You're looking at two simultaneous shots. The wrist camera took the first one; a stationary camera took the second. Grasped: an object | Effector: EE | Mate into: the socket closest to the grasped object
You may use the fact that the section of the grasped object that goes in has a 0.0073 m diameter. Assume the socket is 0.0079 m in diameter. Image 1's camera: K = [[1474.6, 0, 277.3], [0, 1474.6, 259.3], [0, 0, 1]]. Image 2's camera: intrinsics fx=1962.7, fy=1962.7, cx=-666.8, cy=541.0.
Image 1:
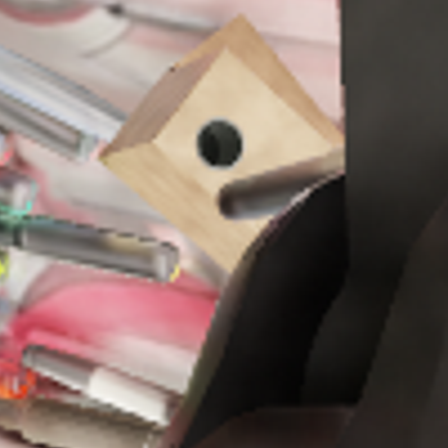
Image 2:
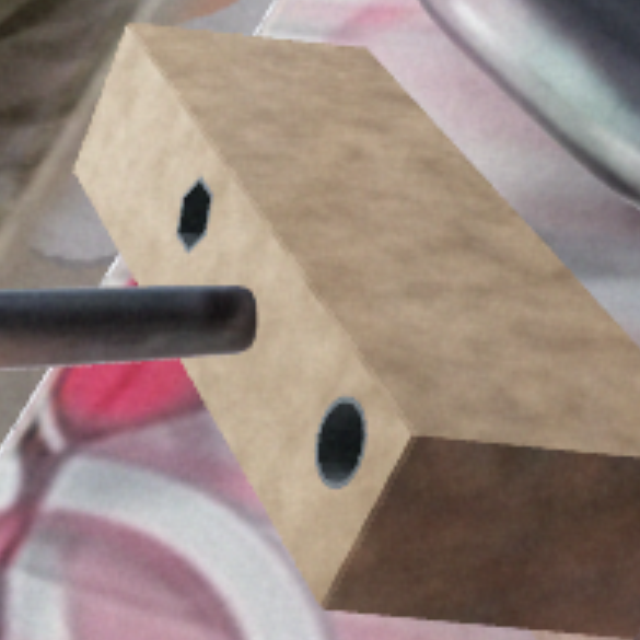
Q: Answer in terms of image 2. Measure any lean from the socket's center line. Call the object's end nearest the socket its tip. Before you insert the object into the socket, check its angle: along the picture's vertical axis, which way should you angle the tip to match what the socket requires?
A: Down

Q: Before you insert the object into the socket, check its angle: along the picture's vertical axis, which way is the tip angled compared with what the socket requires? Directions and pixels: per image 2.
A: Up

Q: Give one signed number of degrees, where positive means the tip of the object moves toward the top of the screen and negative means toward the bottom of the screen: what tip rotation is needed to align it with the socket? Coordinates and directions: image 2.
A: -8

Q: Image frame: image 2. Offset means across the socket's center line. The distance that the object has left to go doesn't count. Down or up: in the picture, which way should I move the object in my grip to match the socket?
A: down

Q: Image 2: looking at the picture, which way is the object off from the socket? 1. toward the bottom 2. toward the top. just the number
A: 2

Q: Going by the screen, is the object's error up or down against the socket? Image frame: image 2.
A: The error is up on the screen.

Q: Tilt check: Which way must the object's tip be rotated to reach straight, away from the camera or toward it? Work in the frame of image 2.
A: The tip must be rotated 19° away from the camera.

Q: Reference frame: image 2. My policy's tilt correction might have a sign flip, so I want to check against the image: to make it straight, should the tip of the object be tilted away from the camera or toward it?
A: The tip should be tilted away from the camera.

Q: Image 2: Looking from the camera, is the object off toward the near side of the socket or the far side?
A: Near side

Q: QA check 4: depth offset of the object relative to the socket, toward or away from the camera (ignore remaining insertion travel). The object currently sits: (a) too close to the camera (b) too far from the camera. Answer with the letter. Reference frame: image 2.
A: a

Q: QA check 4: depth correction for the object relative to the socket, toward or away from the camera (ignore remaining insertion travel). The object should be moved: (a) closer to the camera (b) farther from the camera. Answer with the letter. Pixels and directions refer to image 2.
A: b
